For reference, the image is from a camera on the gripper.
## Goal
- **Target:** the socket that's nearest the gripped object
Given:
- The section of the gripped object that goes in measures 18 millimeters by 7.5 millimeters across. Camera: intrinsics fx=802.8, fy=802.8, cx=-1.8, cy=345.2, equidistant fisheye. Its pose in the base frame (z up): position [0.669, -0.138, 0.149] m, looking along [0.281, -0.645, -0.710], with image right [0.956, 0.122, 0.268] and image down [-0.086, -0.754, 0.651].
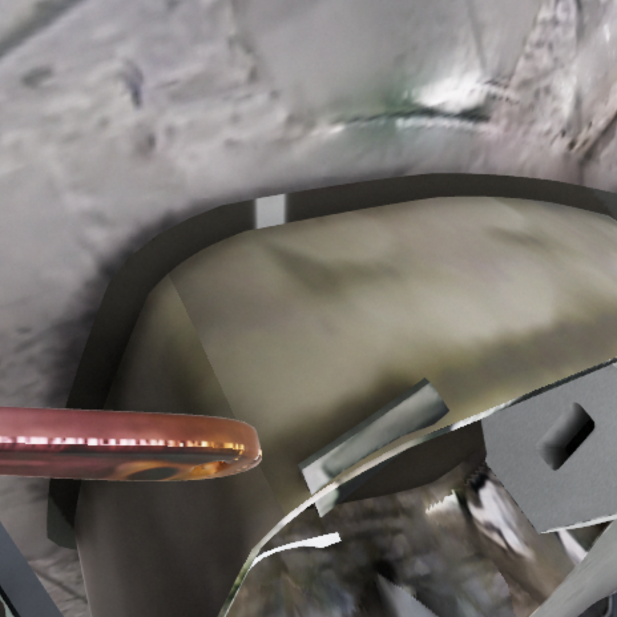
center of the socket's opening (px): x=565, y=436
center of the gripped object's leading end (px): x=251, y=451
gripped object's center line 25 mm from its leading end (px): x=155, y=448
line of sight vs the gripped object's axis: 45°
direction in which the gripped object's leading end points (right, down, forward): [0.89, 0.10, 0.45]
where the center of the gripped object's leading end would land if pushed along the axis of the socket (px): x=563, y=464
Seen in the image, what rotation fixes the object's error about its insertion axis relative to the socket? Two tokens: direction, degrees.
anticlockwise 22
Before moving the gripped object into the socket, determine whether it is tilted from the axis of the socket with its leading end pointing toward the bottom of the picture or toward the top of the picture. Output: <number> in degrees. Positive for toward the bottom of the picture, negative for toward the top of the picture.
-1
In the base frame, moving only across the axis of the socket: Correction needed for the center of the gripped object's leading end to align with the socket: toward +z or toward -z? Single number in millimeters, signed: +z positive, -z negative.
-6.9
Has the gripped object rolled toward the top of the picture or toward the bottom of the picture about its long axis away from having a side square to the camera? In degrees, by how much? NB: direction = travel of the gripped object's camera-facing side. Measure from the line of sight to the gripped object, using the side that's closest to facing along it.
22° up
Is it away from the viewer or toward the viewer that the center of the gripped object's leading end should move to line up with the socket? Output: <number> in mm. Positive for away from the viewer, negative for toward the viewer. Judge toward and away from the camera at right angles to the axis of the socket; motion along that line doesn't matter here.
+0.4
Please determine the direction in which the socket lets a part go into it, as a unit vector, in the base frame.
[0.96, -0.27, 0.00]
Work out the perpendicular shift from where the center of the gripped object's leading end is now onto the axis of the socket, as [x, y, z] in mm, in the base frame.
[1.9, 6.8, -6.9]
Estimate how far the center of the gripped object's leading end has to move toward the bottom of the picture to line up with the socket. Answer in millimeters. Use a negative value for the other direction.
-9.9
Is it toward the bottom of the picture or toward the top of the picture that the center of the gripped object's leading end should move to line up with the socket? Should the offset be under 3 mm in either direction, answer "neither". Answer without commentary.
up
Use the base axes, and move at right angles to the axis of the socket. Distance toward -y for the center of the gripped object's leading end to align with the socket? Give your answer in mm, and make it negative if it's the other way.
-6.8
